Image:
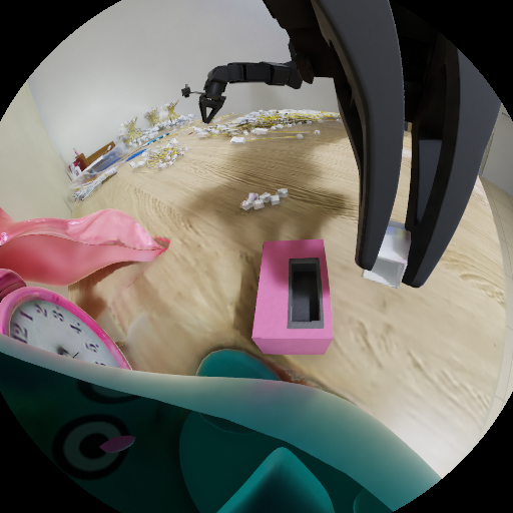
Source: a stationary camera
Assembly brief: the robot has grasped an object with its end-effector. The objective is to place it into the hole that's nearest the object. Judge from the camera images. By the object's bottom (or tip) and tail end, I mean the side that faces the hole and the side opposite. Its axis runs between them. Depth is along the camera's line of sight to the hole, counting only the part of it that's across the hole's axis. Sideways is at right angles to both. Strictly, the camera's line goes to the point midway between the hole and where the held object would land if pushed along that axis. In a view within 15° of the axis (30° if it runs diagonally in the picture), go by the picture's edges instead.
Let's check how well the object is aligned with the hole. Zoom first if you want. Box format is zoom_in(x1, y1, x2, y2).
zoom_in(220, 170, 460, 410)
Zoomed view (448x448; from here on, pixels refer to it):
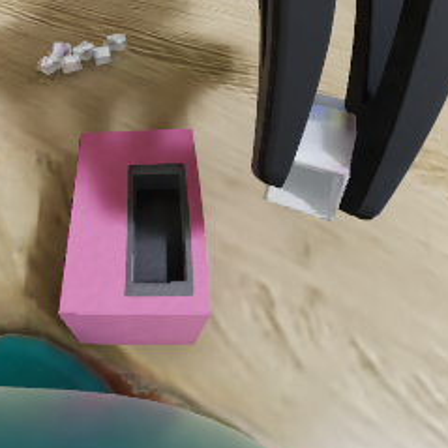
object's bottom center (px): (310, 163)
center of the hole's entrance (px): (158, 223)
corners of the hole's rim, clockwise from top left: (133, 174), (180, 173), (187, 281), (131, 282)
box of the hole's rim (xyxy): [131, 173, 187, 282]
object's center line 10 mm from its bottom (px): (323, 104)
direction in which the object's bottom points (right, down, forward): [0.11, 0.84, 0.53]

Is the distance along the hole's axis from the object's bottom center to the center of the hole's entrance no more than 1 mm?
no
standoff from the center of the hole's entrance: 27 mm
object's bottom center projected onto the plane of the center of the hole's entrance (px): (269, 244)
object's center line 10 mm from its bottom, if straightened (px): (329, 116)
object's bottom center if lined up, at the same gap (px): (158, 138)

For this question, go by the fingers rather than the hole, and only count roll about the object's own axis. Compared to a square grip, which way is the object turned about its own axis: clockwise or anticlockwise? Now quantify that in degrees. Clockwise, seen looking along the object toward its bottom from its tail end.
8° clockwise

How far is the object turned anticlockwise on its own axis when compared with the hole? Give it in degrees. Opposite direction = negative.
-30

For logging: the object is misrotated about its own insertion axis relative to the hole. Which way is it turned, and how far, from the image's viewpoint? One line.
clockwise 30 degrees

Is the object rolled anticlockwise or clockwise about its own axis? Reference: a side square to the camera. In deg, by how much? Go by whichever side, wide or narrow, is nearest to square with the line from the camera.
1° anticlockwise

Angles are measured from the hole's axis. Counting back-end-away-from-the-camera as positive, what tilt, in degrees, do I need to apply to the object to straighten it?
-17 degrees

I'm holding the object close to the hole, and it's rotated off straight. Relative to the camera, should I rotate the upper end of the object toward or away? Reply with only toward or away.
toward
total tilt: 18°
